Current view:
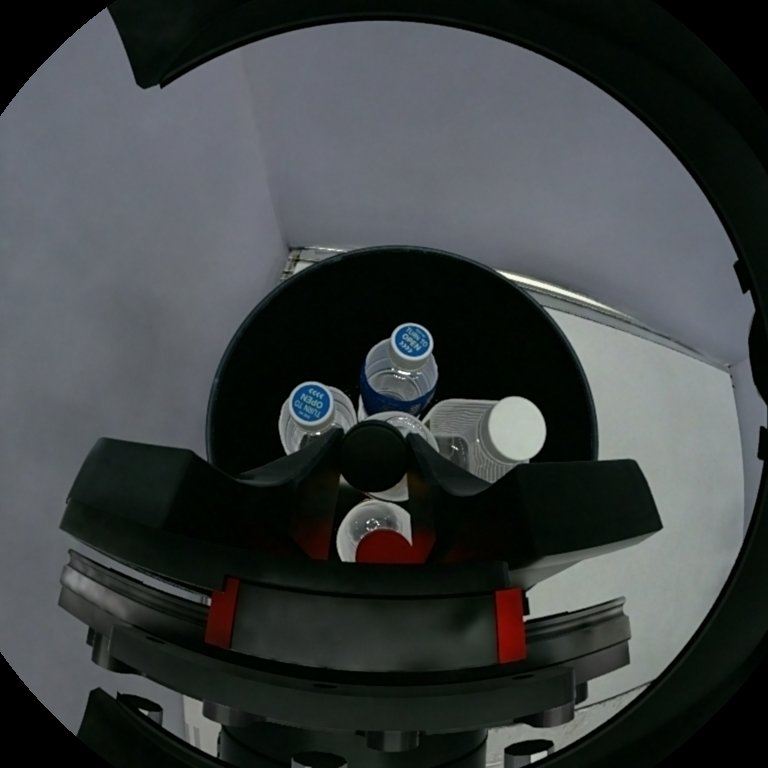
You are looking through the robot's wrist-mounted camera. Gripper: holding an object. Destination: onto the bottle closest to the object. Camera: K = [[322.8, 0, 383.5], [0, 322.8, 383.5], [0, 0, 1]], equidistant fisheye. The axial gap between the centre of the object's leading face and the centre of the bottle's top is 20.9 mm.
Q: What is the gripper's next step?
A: Swing the object's tail end 3° to the right and 22° toward the top of the picture, pivoting on its bottom. Move the object 15.4 mm to the right and 10.1 mm toward the top of the picture. Then guide it straight on.
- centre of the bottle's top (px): [402, 439]
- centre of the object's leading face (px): [373, 452]
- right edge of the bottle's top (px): [426, 439]
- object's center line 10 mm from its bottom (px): [372, 459]
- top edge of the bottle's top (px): [402, 415]
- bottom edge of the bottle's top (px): [403, 463]
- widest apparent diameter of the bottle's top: 48 px
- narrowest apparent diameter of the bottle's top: 47 px
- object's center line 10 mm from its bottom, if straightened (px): [374, 449]
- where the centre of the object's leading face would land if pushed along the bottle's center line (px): [372, 458]
